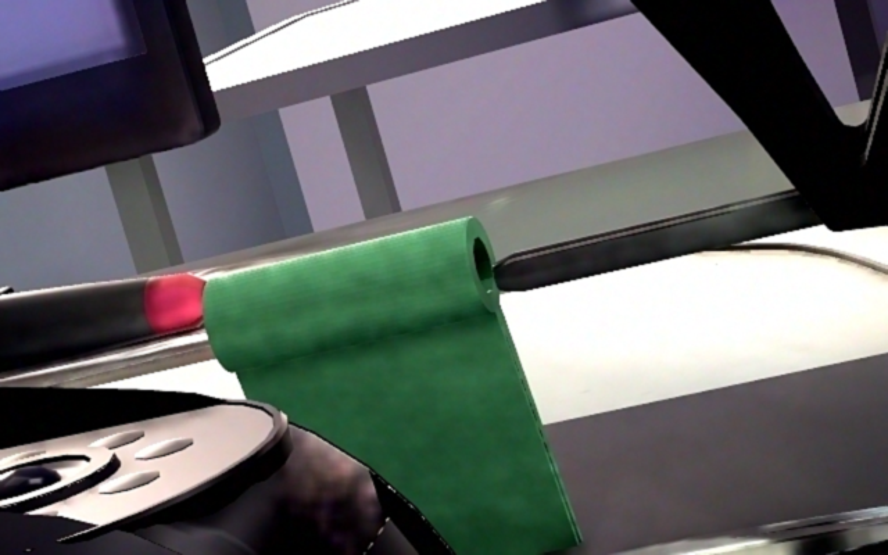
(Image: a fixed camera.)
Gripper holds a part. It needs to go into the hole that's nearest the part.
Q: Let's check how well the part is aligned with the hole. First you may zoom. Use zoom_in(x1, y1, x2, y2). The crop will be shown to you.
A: zoom_in(470, 160, 660, 350)
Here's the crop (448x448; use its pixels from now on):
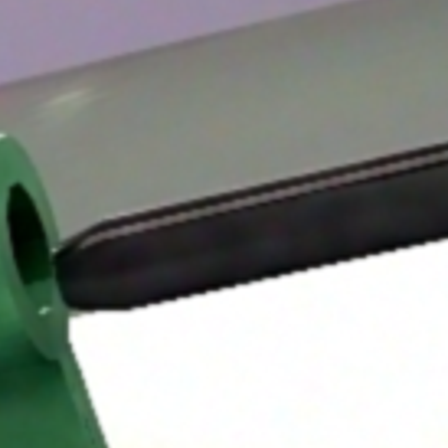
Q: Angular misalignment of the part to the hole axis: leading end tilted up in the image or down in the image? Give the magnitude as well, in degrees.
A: 0 degrees
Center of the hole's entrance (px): (30, 247)
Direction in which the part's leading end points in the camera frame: [-0.93, 0.21, 0.29]
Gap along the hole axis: 3 mm
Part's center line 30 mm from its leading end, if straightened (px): (397, 199)
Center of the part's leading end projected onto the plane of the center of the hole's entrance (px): (33, 283)
